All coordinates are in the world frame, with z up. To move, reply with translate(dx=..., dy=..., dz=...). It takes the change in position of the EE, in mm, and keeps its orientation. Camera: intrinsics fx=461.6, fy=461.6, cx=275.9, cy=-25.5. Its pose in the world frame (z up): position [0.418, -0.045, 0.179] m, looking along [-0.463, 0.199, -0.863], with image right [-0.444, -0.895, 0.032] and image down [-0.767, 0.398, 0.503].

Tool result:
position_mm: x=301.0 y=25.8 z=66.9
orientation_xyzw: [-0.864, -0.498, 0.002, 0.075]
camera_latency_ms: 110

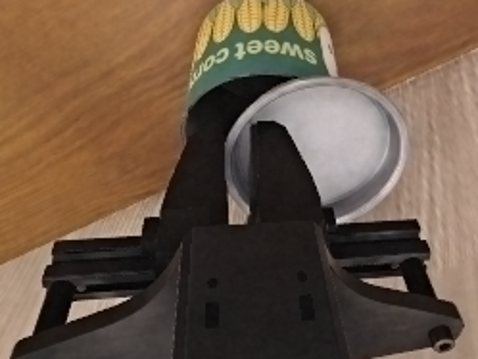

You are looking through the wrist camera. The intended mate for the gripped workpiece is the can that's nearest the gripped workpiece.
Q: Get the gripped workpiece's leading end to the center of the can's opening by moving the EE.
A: translate(dx=3.8, dy=17.8, dz=-9.1)
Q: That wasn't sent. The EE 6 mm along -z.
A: translate(dx=0.0, dy=0.0, dz=-6.0)
